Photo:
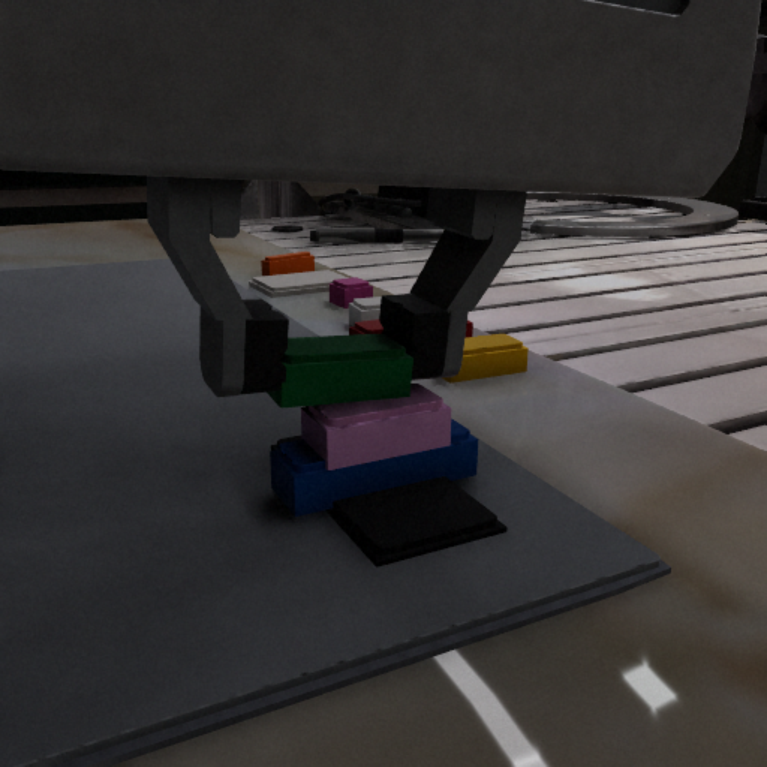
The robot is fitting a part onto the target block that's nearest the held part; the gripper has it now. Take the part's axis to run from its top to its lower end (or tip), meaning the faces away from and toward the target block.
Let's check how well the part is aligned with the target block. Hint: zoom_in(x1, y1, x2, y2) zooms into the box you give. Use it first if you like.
zoom_in(170, 190, 500, 520)
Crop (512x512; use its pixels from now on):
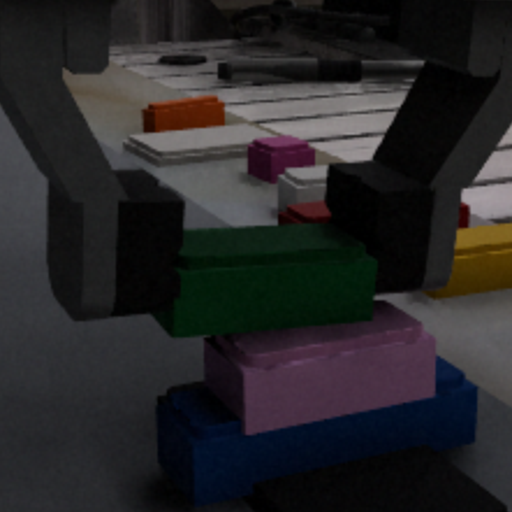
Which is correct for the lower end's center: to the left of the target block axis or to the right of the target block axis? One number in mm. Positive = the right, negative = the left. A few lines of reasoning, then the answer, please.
Lower end at [256, 311], target block at [320, 325]
Gap along the axis ≈ 1.4 mm
Pushed straight on, it lands at [256, 320]
Its miss has a component of 63.8 px to the left
Scale that way ≈ 6.56 px/mm
Offset = 63.8 / 6.56 = 9.7 mm
So: -9.7
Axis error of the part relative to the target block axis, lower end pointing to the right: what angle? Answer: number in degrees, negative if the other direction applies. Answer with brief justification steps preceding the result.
Lower end at [256, 311]
10 mm back along its center line: [260, 248]
If it were straight, that would be at [255, 248]
The difference has a component of 4.5 px to the right
At about 6.67 px/mm, that's 4.5 / 6.67 = 0.7 mm
Its top leans asin(0.7 / 10) = 4° that way, so its lower end points to the left
So: -4
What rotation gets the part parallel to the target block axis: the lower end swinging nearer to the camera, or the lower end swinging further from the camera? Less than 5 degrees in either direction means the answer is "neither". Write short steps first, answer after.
Lower end at [256, 311]
10 mm back along its center line: [260, 248]
If it were straight, that would be at [255, 248]
The difference has a component of 0.1 px further from the camera
At about 1.95 px/mm, that's 0.1 / 1.95 = 0.1 mm
Its top leans asin(0.1 / 10) = 1° that way, so its lower end points nearer to the camera
So: neither
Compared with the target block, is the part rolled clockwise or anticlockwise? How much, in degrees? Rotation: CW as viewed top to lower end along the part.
2 degrees clockwise
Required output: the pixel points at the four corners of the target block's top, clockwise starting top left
[211, 325], [384, 297], [429, 325], [247, 357]
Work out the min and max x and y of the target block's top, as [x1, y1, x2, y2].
[211, 297, 429, 357]
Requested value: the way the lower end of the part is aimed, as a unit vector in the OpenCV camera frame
[-0.08, 0.94, 0.32]
